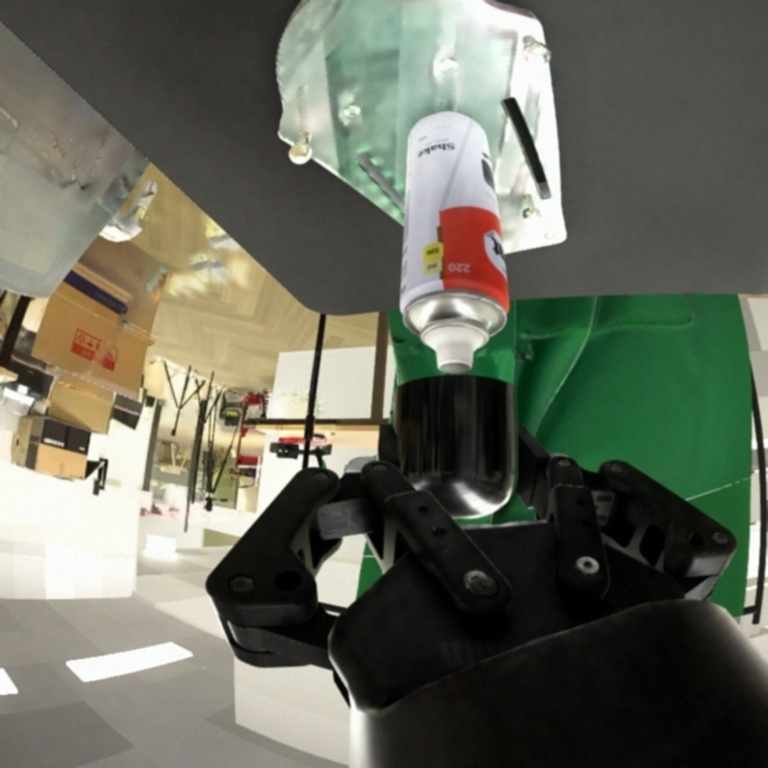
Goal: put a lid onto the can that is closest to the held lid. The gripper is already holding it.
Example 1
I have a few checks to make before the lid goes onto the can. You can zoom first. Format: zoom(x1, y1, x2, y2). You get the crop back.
zoom(330, 310, 570, 550)
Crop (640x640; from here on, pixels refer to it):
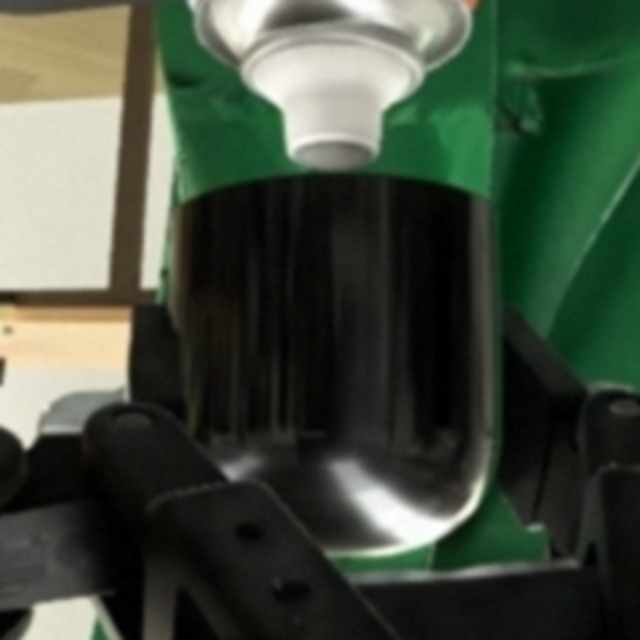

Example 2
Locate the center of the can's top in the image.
[332, 156]

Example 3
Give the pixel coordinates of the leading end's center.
[334, 223]

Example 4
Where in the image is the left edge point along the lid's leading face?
[172, 224]

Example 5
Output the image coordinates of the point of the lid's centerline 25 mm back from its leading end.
[334, 376]

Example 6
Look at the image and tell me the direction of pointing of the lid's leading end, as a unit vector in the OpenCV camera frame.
[0.04, -0.96, 0.29]

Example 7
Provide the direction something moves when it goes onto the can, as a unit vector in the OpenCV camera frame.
[0.06, -0.95, 0.30]

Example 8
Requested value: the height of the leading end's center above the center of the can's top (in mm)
13

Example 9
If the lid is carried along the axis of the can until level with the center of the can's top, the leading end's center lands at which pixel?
[335, 150]

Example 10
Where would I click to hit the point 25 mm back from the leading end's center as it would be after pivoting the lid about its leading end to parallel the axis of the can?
[331, 376]

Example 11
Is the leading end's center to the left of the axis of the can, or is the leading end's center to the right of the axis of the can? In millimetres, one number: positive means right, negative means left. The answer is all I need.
0

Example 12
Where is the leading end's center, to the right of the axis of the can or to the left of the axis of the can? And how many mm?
0 mm

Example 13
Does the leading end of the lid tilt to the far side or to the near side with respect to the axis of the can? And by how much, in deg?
1° to the near side

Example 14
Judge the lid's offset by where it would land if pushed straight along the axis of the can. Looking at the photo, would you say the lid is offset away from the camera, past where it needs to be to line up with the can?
No

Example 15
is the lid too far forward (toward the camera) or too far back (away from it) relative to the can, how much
too far forward, 3 mm

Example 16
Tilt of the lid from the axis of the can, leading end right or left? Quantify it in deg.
1° left
